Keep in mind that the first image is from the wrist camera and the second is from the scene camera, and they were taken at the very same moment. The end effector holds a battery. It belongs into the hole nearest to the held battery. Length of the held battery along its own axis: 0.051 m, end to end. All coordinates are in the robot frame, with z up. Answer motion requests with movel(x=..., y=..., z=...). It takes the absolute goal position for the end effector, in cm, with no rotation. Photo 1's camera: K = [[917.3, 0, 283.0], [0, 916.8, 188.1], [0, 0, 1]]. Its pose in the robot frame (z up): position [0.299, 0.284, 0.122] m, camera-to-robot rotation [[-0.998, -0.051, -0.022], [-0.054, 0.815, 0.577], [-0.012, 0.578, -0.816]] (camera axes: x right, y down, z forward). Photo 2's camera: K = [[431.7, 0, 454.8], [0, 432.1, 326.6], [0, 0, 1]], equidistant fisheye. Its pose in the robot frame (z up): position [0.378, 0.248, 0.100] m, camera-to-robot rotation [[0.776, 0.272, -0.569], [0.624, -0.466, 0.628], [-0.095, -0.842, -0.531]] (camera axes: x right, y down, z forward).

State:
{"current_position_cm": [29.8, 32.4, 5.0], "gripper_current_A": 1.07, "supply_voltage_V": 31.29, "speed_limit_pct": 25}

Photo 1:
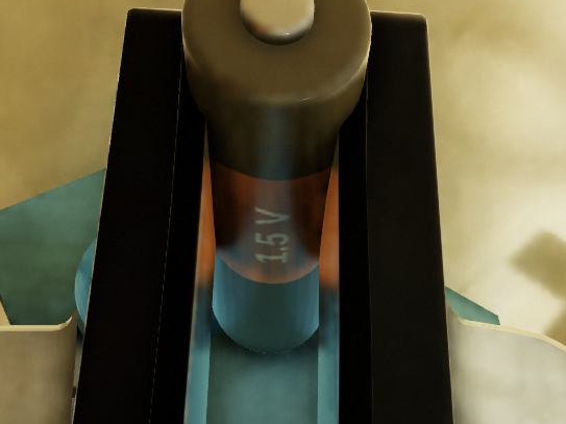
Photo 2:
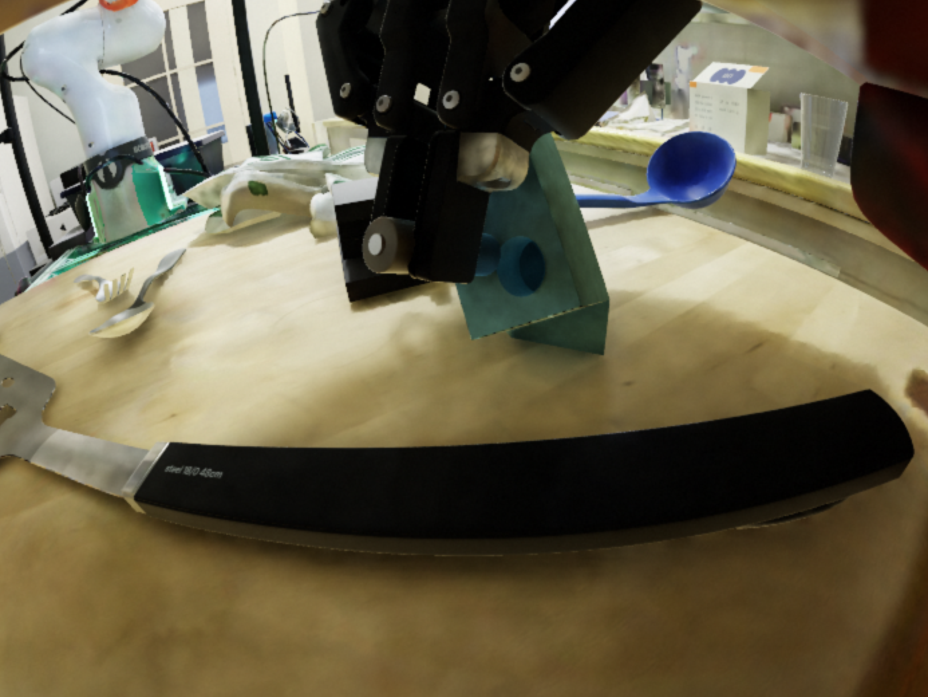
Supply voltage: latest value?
31.29 V

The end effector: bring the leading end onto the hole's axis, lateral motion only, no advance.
movel(x=31.1, y=32.4, z=4.9)
